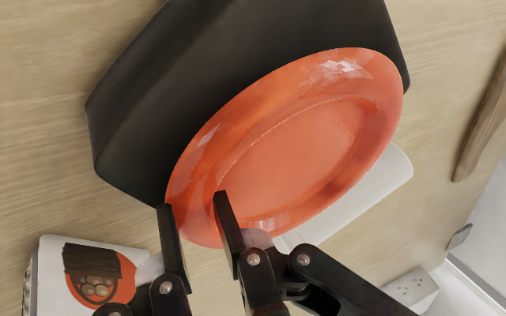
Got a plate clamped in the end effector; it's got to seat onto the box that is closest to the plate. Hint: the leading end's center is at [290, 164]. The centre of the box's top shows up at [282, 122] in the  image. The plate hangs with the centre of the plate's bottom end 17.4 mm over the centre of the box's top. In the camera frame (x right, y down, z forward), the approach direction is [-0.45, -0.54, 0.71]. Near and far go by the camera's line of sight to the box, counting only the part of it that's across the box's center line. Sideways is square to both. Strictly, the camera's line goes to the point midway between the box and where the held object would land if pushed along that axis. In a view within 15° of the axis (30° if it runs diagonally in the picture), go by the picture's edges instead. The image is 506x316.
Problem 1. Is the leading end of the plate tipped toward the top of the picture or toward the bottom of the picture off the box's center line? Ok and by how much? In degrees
Up, 7 degrees

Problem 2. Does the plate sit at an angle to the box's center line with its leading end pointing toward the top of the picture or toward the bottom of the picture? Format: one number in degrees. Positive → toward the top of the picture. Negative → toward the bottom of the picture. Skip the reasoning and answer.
7

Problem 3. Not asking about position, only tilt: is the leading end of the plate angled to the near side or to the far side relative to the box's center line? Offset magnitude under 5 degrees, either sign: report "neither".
Near side

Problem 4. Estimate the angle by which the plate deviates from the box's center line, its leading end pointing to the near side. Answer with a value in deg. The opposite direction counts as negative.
11

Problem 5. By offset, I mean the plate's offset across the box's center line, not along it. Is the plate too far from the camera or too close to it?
Too far from the camera, by 11.6 mm.

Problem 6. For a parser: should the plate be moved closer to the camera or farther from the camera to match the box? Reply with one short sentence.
It should be moved closer to the camera.

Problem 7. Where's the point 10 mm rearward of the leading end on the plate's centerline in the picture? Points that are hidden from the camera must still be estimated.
[300, 177]

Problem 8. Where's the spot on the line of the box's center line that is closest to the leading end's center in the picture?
[298, 136]

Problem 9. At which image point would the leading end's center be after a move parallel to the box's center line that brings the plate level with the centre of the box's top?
[275, 148]

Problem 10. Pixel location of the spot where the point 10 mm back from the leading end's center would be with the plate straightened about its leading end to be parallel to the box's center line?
[300, 174]
